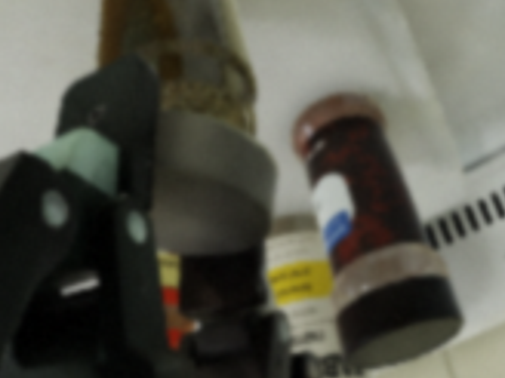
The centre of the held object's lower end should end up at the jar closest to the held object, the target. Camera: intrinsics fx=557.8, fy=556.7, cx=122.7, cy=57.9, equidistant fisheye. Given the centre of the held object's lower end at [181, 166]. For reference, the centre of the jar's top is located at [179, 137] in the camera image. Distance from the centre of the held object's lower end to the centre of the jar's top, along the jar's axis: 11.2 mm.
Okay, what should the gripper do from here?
Tilt the held object's back end 14° to the right and 8° nearer to the camera, pivoting on its leading end. Shift the held object 2.2 mm further from the camera. Then guide it straight on.
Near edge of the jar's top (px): [174, 78]
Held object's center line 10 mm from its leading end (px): [173, 204]
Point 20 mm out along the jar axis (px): [185, 202]
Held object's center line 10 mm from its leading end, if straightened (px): [184, 200]
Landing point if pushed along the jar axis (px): [178, 131]
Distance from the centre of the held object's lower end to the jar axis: 2.2 mm
